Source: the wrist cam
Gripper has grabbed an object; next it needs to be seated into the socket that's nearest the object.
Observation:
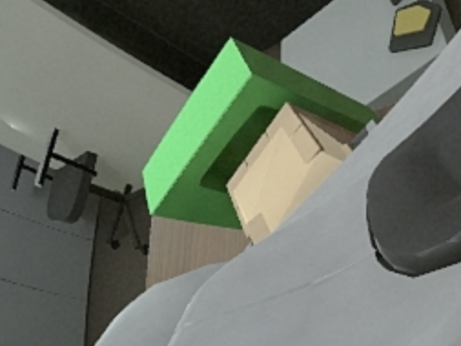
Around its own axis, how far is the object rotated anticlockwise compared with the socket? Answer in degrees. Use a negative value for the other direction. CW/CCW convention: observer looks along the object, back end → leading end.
0
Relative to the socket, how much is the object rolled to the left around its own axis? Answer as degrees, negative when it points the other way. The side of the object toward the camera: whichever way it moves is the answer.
0
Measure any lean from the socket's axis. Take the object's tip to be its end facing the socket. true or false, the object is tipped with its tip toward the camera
false
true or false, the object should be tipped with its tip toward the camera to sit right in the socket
true
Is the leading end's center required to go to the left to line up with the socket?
Yes
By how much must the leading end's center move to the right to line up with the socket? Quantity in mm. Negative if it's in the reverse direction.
-12.3
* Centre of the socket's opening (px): [269, 160]
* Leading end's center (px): [295, 160]
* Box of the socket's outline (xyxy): [194, 102, 340, 203]
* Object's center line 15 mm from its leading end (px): [307, 178]
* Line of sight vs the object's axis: 47 deg
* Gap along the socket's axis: 7.7 mm
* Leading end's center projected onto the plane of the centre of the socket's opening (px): [290, 150]
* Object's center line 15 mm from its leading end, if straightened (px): [307, 180]
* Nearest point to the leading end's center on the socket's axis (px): [274, 170]
